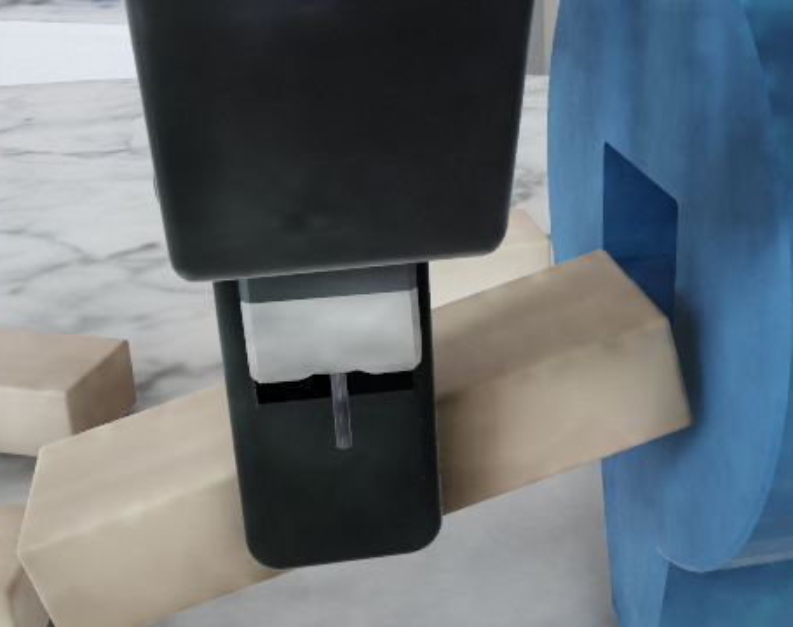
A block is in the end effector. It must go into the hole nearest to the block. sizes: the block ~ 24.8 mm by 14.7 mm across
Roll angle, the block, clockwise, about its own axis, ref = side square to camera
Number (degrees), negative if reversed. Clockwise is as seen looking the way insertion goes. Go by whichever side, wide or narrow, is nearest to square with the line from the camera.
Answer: +28
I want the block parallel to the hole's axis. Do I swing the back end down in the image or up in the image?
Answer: Up
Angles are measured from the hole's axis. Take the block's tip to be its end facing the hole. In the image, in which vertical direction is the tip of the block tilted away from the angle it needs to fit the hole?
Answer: Up
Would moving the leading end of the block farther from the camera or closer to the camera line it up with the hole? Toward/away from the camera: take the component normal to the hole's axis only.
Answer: Farther
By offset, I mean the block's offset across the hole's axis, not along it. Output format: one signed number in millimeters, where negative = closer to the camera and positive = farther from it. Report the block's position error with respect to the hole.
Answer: -8.2
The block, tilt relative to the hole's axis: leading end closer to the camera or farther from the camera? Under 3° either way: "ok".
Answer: Closer
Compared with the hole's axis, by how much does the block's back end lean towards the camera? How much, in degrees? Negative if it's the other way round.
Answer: -7
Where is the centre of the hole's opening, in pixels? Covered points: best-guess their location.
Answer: (636, 234)
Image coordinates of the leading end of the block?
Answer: (647, 331)
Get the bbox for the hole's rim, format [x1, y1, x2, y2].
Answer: [602, 139, 678, 339]
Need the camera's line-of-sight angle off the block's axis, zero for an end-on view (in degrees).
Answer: 79°
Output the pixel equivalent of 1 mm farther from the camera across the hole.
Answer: 2.5
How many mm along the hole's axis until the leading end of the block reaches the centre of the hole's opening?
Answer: 2.7 mm
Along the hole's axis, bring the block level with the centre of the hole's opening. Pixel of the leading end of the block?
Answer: (669, 328)
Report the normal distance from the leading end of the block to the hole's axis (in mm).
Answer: 14.7 mm
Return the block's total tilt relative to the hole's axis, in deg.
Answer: 15°
